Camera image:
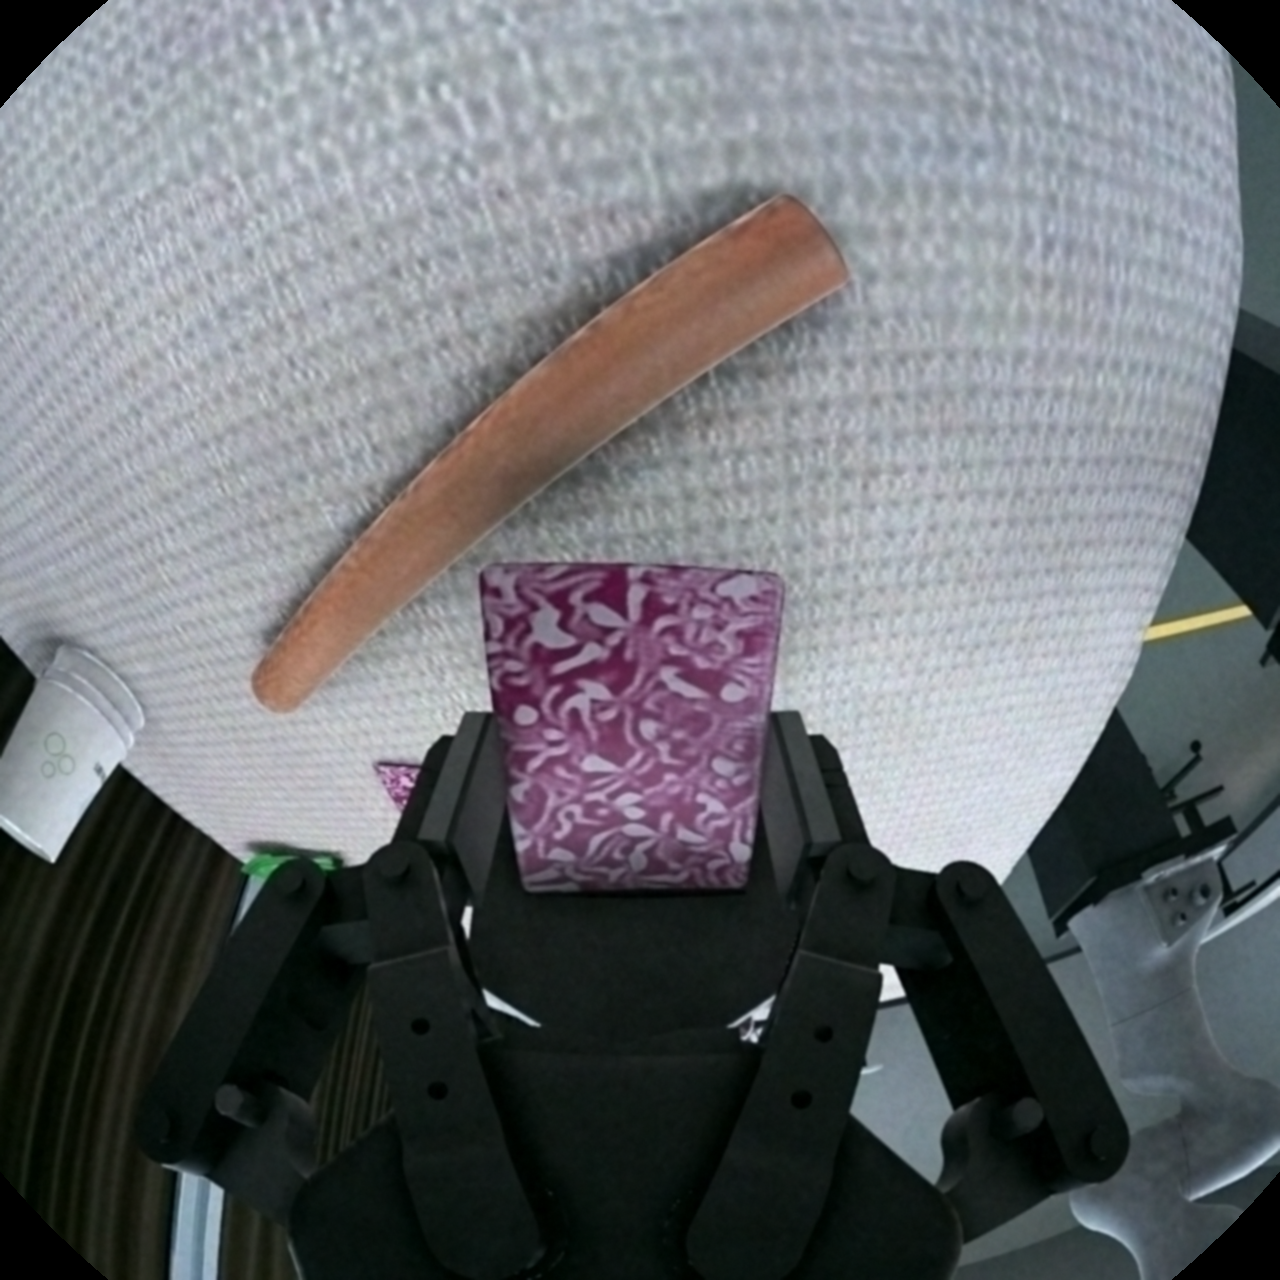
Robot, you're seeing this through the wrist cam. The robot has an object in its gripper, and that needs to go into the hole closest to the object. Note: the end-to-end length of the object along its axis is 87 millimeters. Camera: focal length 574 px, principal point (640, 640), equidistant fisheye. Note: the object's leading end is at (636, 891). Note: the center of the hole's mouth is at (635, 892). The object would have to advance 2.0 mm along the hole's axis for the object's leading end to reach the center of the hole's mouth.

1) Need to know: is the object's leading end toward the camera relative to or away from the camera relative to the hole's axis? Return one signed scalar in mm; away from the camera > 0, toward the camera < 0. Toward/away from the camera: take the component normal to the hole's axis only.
-0.6
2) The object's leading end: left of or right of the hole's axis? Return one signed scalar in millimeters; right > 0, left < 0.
0.4
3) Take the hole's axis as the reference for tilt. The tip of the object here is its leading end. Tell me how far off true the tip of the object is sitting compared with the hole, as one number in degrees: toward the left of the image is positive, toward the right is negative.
-2.0°
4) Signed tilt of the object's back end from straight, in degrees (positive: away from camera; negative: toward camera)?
+20.3°
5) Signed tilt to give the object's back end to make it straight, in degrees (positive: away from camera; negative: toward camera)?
-20.3°
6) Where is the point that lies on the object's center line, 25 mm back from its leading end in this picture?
(633, 821)
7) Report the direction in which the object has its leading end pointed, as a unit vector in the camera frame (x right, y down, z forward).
[0.02, 0.92, 0.39]
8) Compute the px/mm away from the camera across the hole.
3.4
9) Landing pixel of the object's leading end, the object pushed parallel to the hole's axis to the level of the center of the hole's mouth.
(636, 894)
